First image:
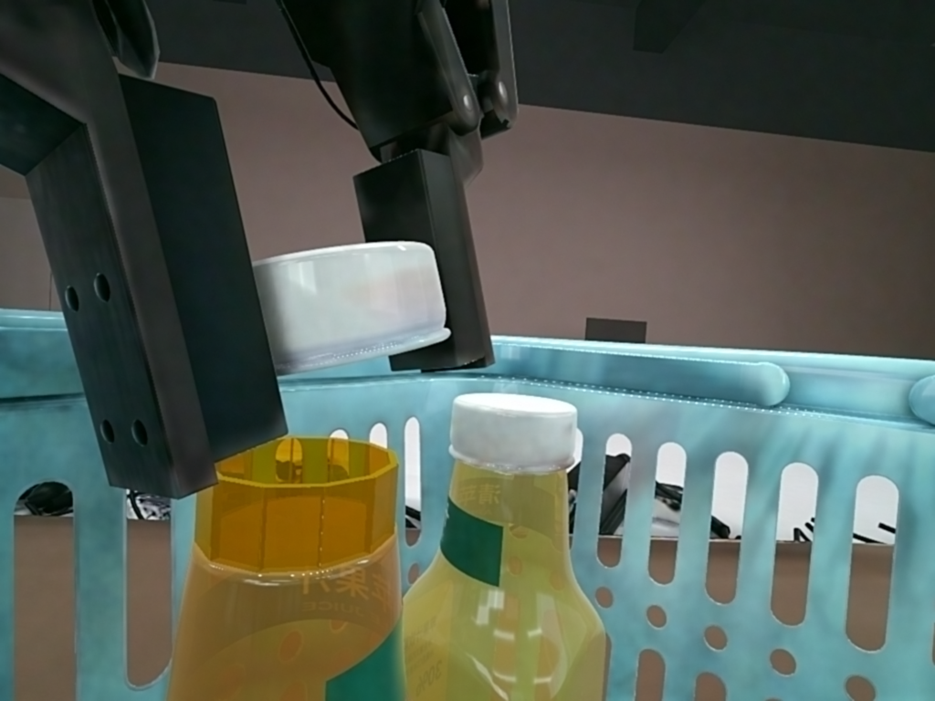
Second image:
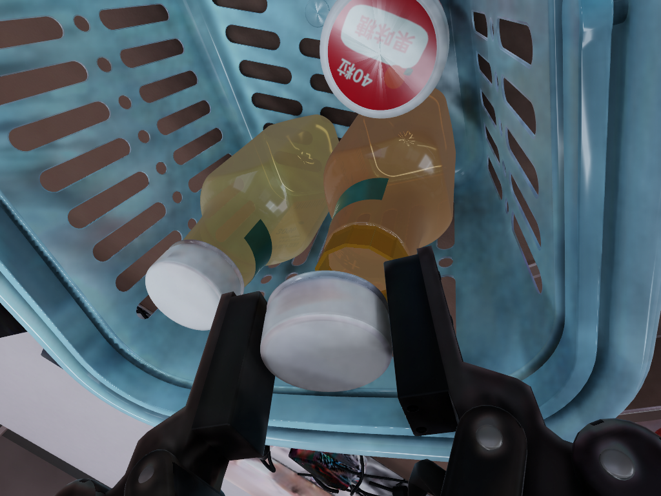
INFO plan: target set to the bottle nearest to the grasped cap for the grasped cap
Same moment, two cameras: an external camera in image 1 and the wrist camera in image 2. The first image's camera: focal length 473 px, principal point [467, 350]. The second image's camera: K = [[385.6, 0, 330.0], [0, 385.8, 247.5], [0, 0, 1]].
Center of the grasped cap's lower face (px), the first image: [346, 355]
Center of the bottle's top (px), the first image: [305, 457]
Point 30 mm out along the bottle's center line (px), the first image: [315, 288]
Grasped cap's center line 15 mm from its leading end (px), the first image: [329, 274]
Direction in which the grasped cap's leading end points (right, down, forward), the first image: [0.18, 0.98, 0.11]
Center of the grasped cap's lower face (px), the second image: [327, 313]
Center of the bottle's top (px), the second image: [358, 282]
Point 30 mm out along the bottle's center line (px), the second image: [338, 345]
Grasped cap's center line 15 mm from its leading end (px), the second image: [326, 353]
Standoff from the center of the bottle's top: 0.018 m
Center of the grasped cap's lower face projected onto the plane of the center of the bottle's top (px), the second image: [341, 278]
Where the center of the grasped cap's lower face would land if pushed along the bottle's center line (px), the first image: [340, 454]
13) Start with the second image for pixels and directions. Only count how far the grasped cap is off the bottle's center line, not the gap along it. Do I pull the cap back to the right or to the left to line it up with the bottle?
right
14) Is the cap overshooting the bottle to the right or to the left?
left
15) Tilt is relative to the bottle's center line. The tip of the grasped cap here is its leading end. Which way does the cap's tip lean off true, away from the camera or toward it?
Toward
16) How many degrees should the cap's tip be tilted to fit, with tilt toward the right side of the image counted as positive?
15°
